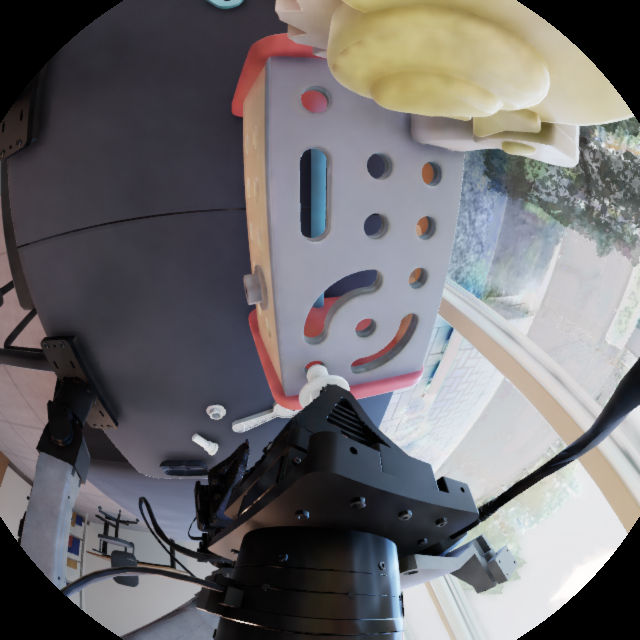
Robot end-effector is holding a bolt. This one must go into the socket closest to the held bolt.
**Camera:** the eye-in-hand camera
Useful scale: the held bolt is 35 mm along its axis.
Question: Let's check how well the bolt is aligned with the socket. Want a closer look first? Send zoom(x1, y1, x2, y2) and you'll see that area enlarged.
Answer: zoom(270, 300, 370, 400)
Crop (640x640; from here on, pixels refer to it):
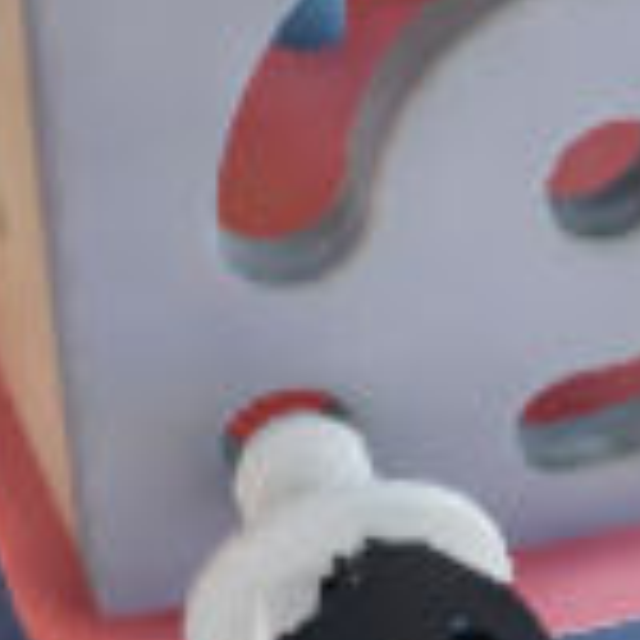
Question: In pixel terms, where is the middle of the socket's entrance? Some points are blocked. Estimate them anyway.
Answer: (287, 442)
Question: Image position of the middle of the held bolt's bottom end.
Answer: (294, 455)
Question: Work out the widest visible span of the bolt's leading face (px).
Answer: 120 px
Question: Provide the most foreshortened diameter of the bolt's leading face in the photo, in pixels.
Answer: 85 px
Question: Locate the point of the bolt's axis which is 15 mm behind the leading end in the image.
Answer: (327, 547)
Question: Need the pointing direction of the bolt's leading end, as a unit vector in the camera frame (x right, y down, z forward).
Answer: [-0.24, -0.51, 0.83]
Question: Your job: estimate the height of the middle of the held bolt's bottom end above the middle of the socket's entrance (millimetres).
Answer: 0.6 mm
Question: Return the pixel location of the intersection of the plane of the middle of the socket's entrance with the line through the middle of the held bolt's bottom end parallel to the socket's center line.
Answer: (293, 452)
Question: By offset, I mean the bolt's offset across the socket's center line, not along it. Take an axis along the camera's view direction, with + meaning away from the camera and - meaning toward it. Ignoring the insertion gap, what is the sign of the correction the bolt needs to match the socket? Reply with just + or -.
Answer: -
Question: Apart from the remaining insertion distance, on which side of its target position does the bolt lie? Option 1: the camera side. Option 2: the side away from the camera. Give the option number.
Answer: 2
